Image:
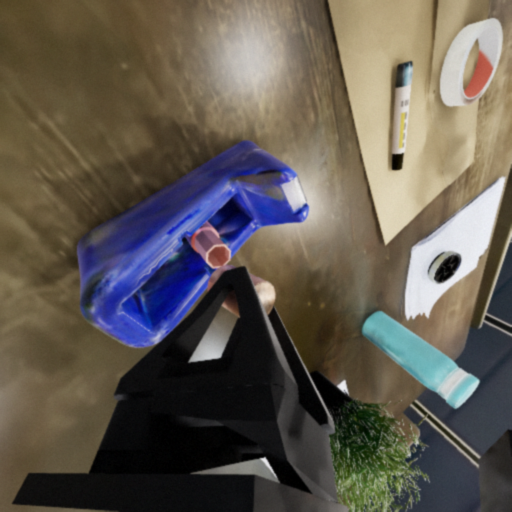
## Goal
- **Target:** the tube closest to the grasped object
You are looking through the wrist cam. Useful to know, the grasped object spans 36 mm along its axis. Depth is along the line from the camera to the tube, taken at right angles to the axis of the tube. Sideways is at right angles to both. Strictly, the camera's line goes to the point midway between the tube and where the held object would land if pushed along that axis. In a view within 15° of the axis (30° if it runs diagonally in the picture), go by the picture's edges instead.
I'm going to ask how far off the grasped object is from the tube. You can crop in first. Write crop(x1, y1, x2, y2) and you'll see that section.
crop(170, 210, 270, 310)
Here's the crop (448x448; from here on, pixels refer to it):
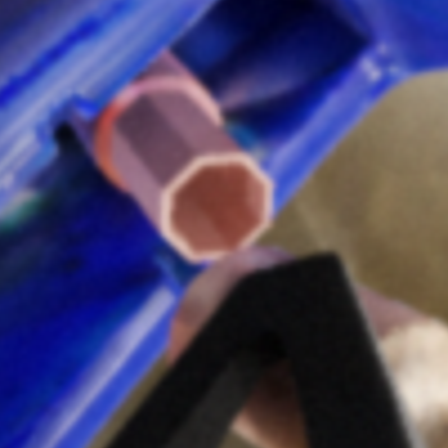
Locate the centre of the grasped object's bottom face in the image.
(240, 328)
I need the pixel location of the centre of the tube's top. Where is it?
(218, 208)
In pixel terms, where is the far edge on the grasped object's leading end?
(280, 378)
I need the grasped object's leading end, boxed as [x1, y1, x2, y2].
[165, 244, 309, 410]
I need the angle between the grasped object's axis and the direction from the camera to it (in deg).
41 deg
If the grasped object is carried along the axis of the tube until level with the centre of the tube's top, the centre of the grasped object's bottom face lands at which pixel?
(185, 250)
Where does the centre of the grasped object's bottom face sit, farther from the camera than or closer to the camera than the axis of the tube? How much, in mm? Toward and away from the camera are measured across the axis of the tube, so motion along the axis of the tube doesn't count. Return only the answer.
Farther, 3 mm
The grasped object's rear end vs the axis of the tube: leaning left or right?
Right
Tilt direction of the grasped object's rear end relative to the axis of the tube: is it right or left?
Right
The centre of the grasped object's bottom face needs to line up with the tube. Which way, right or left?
Right
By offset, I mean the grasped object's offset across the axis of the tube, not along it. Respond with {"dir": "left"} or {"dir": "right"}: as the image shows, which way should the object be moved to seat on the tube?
{"dir": "right"}
